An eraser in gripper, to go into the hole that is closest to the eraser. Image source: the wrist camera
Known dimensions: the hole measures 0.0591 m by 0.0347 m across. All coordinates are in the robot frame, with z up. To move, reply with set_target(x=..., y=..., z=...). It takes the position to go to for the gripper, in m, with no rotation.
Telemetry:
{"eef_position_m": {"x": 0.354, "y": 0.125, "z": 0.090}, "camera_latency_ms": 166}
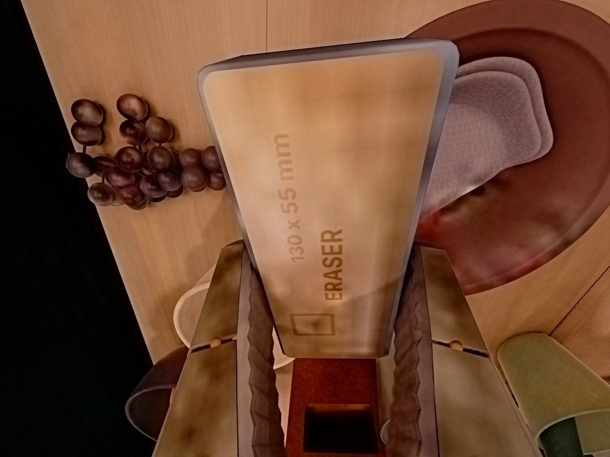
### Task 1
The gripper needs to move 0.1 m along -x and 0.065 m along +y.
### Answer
set_target(x=0.254, y=0.190, z=0.090)
